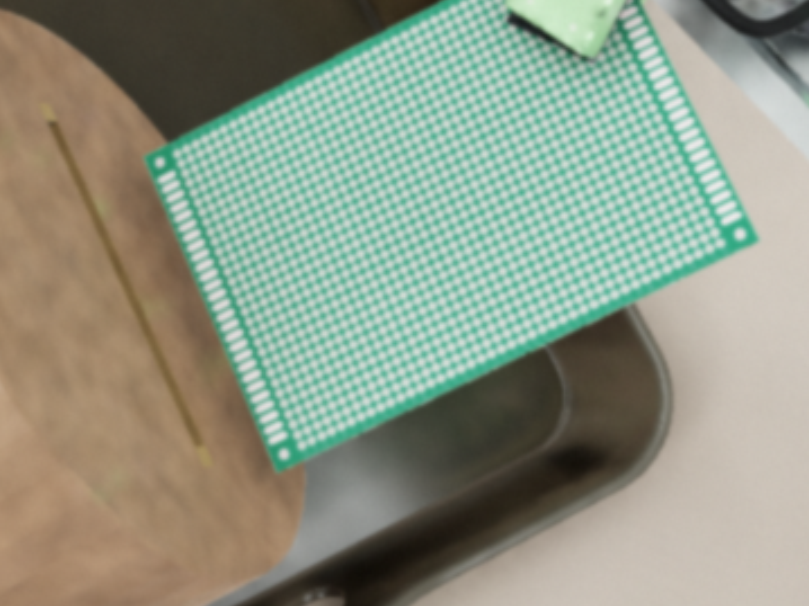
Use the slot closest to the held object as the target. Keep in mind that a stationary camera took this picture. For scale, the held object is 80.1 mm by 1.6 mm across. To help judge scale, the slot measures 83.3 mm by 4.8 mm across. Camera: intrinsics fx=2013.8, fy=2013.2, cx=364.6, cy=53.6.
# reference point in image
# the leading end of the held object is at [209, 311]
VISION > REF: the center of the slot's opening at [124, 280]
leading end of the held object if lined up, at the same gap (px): [159, 259]
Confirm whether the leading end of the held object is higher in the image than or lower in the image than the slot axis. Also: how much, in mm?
16.1 mm lower
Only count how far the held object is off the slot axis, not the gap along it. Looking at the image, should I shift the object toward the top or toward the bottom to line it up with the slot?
Shift it toward the top of the image.
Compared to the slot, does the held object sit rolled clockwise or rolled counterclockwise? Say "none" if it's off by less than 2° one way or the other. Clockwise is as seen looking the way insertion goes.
none
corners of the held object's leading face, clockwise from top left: [142, 157], [145, 157], [278, 472], [276, 473]
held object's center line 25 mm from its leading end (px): [303, 264]
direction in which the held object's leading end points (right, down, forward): [-0.87, 0.45, 0.18]
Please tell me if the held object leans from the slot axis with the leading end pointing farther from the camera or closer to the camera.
closer
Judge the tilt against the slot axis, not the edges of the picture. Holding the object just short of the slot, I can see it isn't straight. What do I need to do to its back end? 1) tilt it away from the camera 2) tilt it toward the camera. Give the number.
2
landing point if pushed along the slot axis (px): [175, 331]
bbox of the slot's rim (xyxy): [46, 120, 204, 447]
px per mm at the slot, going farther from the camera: 1.8
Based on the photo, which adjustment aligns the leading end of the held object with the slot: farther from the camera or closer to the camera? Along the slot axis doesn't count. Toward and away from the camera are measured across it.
closer
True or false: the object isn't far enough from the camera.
False
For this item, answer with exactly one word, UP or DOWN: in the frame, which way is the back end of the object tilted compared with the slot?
DOWN
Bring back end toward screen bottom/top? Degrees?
Toward screen top, 3°
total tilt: 6°
